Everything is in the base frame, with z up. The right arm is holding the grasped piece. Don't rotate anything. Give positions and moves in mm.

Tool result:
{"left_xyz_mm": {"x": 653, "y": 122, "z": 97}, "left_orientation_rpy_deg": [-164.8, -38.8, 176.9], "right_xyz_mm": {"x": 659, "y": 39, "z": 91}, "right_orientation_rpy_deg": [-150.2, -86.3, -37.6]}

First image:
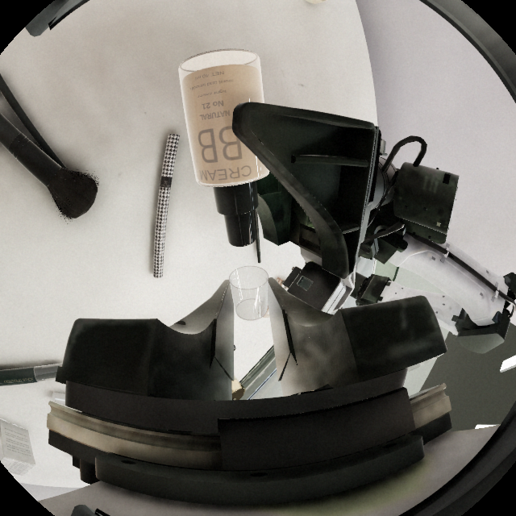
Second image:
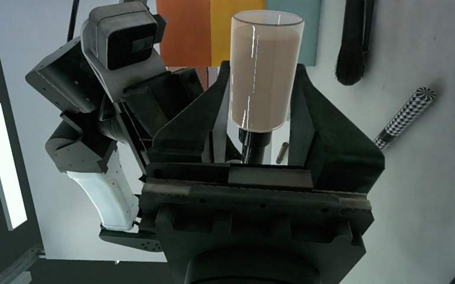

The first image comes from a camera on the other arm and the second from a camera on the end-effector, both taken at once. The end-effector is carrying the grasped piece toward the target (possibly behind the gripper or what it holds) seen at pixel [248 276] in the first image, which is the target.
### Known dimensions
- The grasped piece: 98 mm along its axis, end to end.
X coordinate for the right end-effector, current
659

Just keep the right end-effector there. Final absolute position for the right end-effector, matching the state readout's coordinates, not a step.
{"x": 659, "y": 39, "z": 91}
